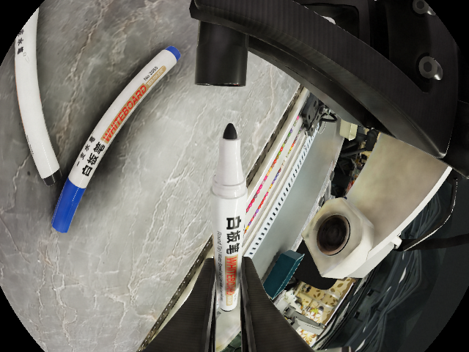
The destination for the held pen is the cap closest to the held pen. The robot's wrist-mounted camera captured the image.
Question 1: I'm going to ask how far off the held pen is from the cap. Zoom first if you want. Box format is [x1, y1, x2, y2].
[160, 50, 310, 200]
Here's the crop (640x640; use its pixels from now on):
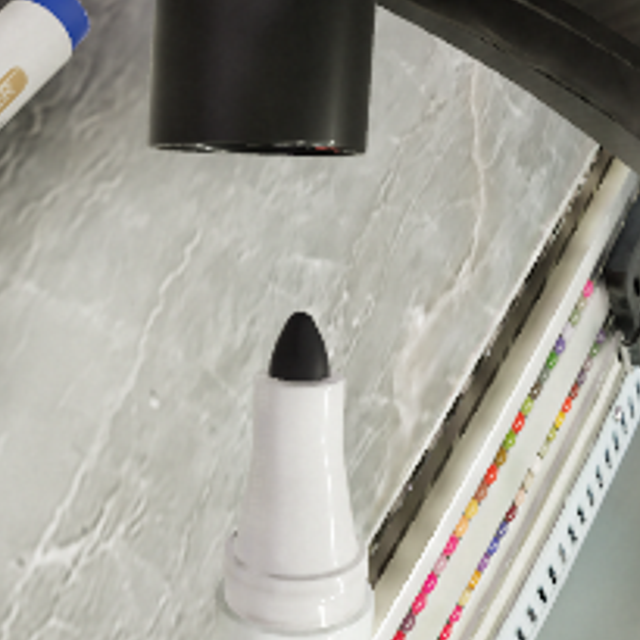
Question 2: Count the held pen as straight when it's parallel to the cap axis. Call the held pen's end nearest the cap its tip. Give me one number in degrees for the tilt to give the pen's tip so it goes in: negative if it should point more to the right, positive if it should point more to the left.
-2°
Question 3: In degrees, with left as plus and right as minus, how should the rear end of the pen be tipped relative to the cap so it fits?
+2°
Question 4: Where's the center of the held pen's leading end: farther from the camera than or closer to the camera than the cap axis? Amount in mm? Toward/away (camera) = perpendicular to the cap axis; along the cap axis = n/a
Unclear from this view: somewhere between 3.0 mm closer and 11.0 mm farther. A closer look or another angle would help.
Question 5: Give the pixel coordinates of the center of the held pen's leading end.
(300, 311)
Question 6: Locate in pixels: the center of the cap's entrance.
(256, 150)
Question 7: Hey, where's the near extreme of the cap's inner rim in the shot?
(252, 144)
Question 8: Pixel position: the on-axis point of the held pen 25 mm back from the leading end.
(294, 604)
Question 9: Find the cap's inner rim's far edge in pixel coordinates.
(259, 154)
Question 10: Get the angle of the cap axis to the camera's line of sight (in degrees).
87°
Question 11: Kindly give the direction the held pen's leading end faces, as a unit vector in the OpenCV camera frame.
[0.03, -0.90, -0.44]
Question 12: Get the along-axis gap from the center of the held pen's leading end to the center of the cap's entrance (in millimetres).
11.5 mm
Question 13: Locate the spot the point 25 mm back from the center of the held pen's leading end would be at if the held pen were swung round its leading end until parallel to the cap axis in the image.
(286, 604)
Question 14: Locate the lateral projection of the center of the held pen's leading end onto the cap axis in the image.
(248, 321)
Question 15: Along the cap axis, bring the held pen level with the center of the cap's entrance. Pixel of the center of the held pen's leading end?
(309, 156)
